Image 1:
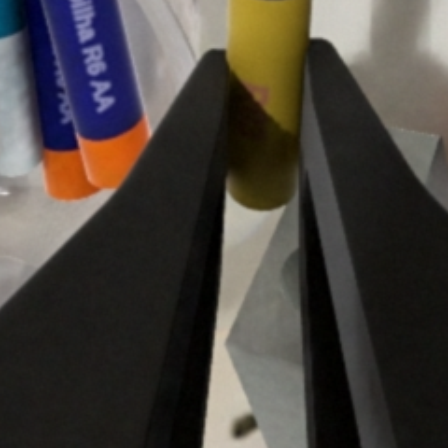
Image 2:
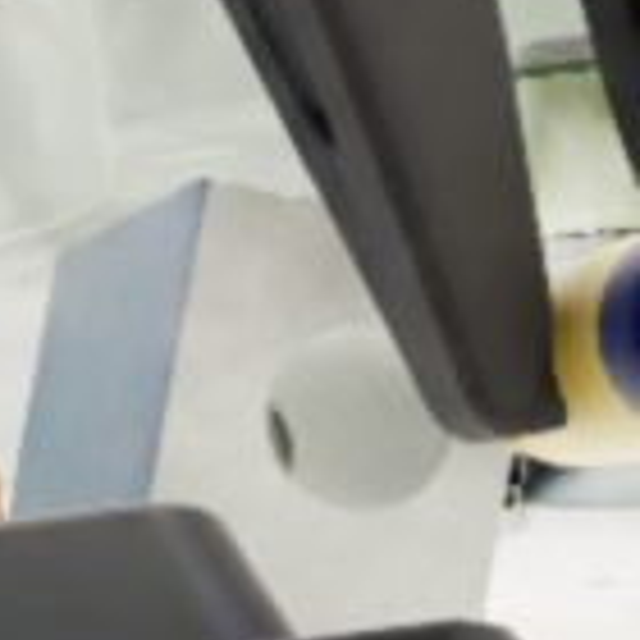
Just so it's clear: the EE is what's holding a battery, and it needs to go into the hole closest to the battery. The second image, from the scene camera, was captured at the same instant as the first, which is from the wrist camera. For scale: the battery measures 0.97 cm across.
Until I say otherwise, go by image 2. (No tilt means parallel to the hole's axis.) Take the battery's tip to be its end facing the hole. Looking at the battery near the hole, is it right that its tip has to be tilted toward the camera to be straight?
Yes
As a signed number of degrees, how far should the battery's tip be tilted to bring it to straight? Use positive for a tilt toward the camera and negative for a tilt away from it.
+15.3°
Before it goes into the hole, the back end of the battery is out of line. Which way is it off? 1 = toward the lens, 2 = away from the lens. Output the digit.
1
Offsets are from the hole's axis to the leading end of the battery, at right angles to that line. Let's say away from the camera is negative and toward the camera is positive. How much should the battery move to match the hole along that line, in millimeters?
+3 mm
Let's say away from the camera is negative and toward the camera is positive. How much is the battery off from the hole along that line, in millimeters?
-3 mm
